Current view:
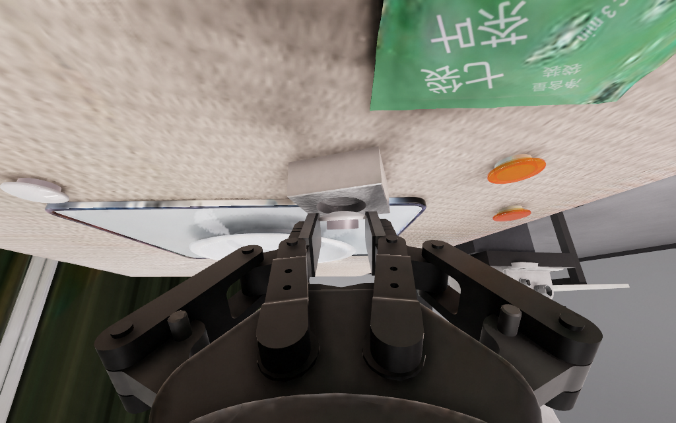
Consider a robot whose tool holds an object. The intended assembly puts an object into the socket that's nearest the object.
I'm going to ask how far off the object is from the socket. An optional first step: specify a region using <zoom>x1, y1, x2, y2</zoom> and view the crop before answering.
<zoom>300, 160, 400, 260</zoom>
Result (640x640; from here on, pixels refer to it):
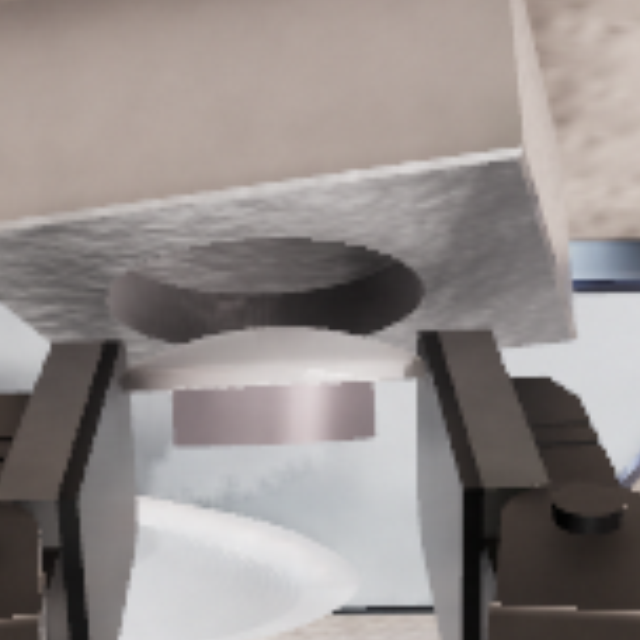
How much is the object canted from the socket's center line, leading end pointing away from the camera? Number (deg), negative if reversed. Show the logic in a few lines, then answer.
If it were straight, the object would be seen about 70° from end-on
It's seen about 88° from end-on
Its back end leans 88 - 70 = 18° farther from the camera, so its leading end points closer to the camera
Answer: -18
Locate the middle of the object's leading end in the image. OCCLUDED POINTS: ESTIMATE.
(269, 327)
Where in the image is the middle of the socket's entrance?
(265, 300)
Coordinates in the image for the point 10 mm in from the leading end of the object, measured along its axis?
(274, 433)
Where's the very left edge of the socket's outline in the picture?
(107, 305)
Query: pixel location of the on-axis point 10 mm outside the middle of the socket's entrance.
(268, 400)
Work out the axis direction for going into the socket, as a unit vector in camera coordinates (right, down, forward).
[-0.03, -0.94, 0.34]
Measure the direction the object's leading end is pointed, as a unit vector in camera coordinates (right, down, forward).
[-0.05, -1.00, 0.04]
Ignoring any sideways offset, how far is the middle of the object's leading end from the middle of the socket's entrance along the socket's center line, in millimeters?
3.0 mm
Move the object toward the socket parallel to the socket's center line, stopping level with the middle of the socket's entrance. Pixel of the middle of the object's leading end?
(268, 297)
